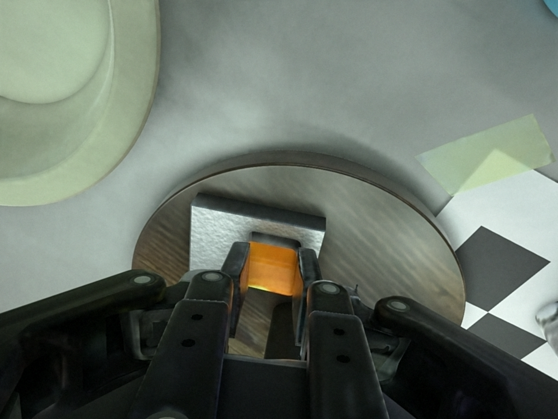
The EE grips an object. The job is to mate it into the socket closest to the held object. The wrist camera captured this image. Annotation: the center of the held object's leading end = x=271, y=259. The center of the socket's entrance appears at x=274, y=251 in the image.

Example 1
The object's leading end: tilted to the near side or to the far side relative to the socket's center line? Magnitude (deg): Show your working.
If it were straight, the object would be seen about 40° from end-on
It's seen about 35° from end-on
Its back end leans 40 - 35 = 5° to the near side, so its leading end points to the far side
Answer: 5° to the far side
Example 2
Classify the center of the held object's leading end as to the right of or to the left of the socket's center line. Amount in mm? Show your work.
Leading end at x=271, y=259, socket at x=274, y=251
Gap along the axis ≈ 4.7 mm
Pushed straight in, it lands at x=273, y=252
Its miss has a component of 1.1 px left
Scale that way ≈ 2.33 px/mm
Offset = 1.1 / 2.33 = 0.5 mm
Answer: 0.5 mm left
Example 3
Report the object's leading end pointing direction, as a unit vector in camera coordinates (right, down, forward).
[0.12, -0.45, 0.89]
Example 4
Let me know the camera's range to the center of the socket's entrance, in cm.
15.8 cm
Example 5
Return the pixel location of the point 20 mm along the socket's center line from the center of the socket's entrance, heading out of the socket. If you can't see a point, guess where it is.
x=267, y=284
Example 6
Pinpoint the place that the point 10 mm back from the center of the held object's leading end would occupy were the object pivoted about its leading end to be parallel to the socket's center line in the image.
x=268, y=275
